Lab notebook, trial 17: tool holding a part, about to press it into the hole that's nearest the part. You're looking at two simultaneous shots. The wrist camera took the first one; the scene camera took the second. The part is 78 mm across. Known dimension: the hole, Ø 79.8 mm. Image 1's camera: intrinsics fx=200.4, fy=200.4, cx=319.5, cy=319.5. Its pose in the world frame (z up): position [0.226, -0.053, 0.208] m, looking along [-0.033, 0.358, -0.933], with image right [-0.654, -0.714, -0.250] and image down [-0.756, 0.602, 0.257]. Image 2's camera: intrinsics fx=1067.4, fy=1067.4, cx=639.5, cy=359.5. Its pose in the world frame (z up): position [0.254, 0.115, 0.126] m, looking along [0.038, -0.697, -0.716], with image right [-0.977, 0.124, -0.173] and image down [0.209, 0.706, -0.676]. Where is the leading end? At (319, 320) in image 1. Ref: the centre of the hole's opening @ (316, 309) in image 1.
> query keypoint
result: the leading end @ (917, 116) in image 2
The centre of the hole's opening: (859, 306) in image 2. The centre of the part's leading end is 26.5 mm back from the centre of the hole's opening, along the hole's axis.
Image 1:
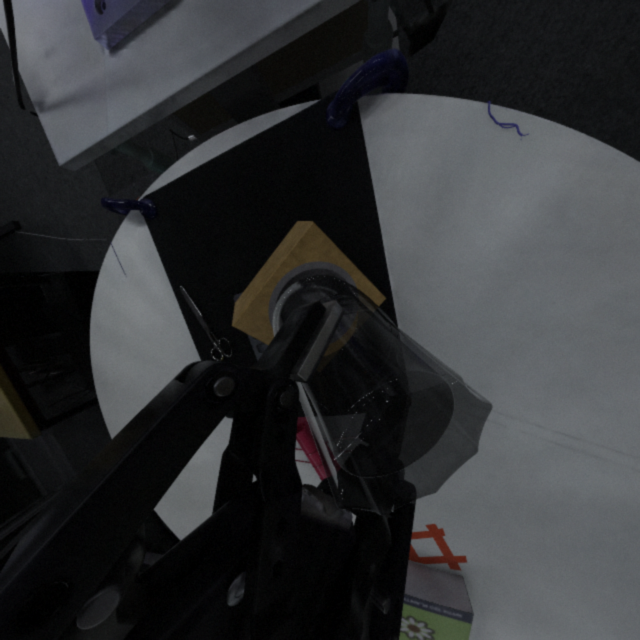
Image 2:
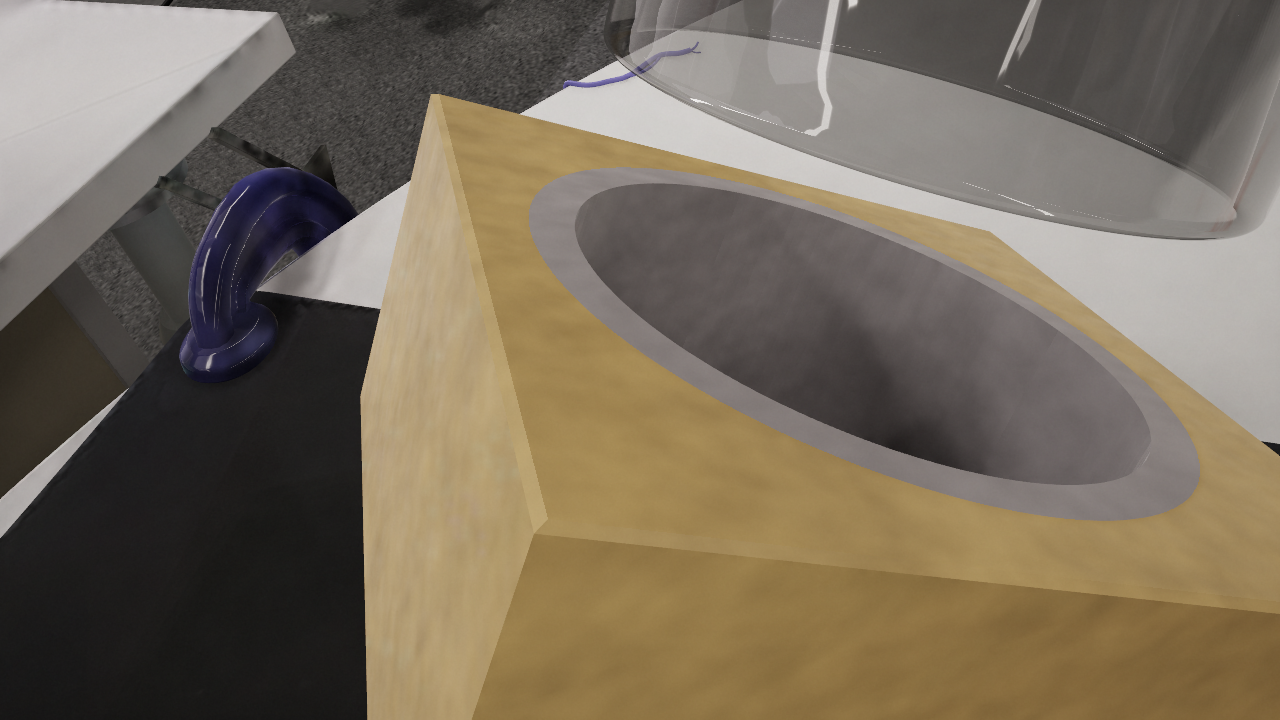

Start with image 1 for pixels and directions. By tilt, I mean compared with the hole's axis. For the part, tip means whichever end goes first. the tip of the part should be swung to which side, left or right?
left

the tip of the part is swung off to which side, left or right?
right

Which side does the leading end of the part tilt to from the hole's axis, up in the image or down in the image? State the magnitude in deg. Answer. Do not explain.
down, 4°

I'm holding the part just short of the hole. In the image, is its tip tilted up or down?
Down

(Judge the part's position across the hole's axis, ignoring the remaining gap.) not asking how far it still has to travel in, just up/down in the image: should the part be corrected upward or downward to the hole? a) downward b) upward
a

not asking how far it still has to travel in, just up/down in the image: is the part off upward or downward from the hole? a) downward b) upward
b

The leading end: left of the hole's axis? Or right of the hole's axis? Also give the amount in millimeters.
left, 6.0 mm

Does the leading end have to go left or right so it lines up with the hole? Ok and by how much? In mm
right, 6.0 mm
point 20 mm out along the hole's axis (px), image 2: (921, 168)
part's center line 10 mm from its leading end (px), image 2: (946, 32)
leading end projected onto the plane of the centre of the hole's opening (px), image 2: (833, 309)
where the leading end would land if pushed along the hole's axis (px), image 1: (310, 309)
